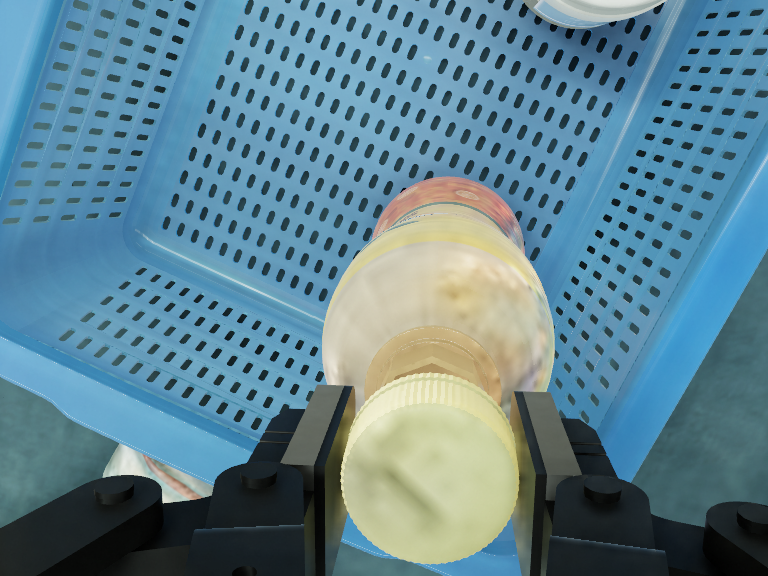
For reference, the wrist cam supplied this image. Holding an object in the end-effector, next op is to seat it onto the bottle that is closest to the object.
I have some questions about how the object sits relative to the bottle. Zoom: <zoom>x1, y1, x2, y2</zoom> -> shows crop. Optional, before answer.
<zoom>280, 196, 660, 576</zoom>
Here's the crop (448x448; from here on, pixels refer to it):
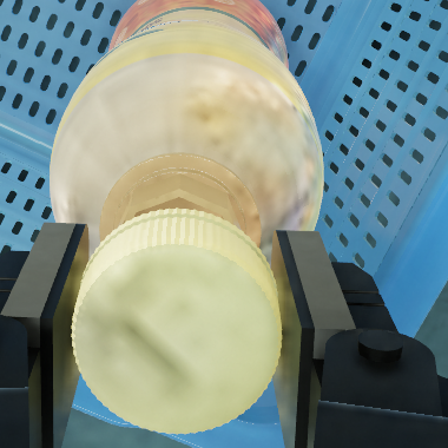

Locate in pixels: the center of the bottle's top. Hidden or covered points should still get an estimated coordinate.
(177, 254)

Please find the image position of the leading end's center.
(178, 302)

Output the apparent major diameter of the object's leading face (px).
199 px

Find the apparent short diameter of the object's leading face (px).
185 px

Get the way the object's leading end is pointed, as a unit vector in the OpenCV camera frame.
[0.07, -0.20, 0.98]

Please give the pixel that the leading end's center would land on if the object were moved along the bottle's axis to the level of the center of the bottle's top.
(181, 235)

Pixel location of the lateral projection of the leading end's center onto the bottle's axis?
(173, 325)

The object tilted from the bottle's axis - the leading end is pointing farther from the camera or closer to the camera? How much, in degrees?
farther, 1°

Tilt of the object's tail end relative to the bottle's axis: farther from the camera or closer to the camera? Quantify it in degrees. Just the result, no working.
closer, 1°

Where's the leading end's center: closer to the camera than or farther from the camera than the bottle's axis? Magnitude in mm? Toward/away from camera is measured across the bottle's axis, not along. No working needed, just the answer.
closer, 4 mm
